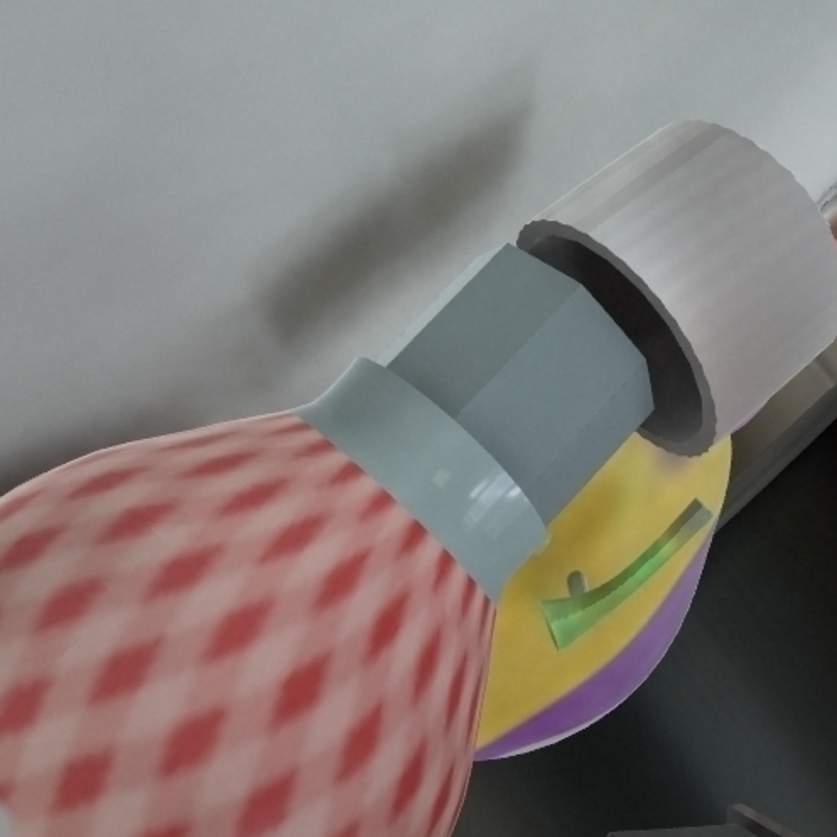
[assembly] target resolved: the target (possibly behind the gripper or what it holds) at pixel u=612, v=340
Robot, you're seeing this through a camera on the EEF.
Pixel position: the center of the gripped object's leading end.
(566, 329)

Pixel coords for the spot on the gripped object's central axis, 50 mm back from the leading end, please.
(244, 664)

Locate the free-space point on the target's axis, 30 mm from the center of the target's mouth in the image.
(394, 512)

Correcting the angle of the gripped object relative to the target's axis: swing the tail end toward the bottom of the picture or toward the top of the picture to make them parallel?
Up

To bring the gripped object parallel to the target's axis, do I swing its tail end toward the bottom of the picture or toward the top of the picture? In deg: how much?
Up, 8°

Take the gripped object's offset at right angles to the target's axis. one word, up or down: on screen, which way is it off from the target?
up

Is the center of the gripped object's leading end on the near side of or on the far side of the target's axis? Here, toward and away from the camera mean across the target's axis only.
Far side
